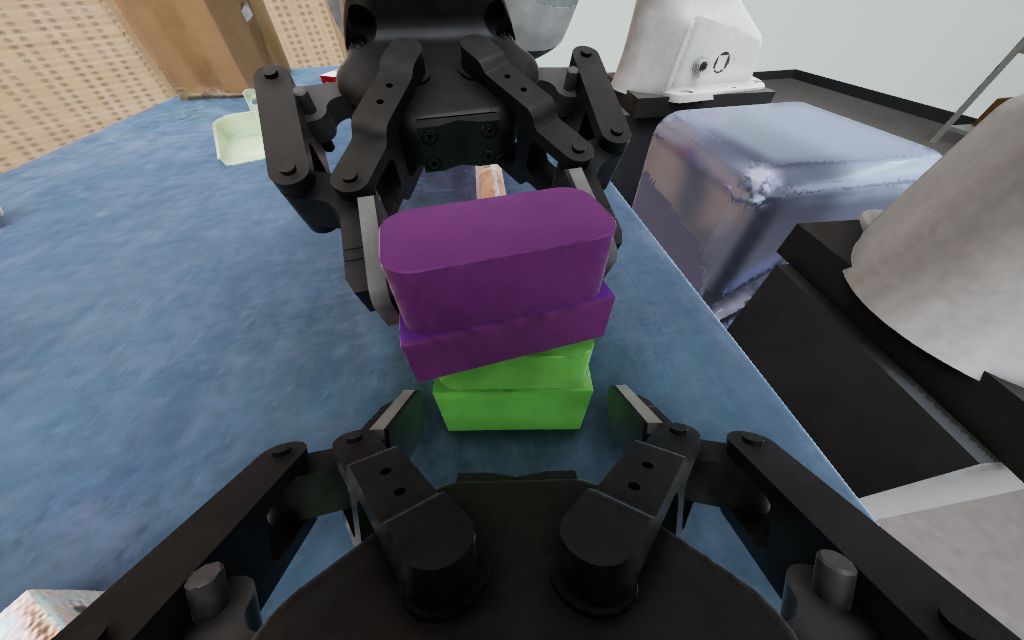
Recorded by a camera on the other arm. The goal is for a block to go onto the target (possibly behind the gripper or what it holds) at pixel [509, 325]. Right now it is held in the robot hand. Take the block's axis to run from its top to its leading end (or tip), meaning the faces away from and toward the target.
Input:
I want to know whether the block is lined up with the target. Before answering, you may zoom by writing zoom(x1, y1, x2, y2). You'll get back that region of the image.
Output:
zoom(380, 130, 690, 440)
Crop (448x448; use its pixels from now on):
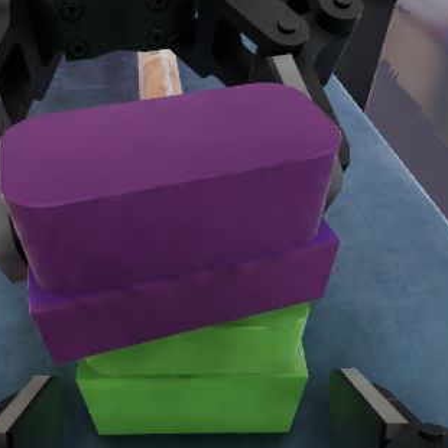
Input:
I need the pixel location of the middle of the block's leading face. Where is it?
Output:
(179,282)
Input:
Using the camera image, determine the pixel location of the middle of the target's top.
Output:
(187,282)
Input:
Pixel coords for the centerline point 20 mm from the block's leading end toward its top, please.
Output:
(176,221)
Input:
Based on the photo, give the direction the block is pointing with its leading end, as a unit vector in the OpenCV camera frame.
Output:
[0.02, 0.68, 0.73]
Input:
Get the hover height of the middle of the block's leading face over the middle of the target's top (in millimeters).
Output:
2.8
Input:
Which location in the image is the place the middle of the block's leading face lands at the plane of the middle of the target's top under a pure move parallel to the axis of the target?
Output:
(180,289)
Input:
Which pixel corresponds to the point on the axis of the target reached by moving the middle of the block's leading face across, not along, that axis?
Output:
(187,275)
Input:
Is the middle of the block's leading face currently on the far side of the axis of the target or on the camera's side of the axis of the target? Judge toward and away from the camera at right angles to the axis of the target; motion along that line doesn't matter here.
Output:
Camera's side
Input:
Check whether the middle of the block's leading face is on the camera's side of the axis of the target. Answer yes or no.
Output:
Yes
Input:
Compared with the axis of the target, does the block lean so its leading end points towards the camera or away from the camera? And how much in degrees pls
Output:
1° towards
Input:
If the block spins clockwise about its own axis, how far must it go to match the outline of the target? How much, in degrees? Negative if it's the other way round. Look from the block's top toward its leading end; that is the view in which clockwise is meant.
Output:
16
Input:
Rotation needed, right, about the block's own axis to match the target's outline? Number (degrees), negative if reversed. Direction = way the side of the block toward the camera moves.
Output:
-16
